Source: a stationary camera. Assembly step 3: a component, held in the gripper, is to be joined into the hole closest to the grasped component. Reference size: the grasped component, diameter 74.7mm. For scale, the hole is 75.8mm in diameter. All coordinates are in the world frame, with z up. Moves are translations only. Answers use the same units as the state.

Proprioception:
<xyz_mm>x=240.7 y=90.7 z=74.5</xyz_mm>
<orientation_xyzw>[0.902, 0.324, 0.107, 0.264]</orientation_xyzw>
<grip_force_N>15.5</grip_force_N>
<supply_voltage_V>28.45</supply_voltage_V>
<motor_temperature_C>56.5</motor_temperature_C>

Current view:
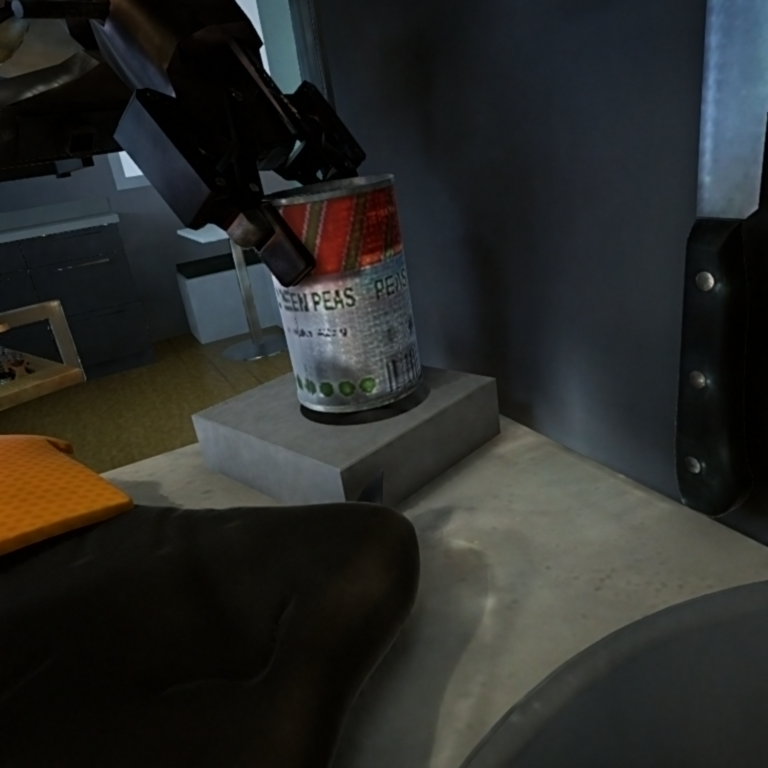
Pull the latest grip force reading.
15.5 N
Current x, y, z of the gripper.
x=240.7 y=90.7 z=74.5
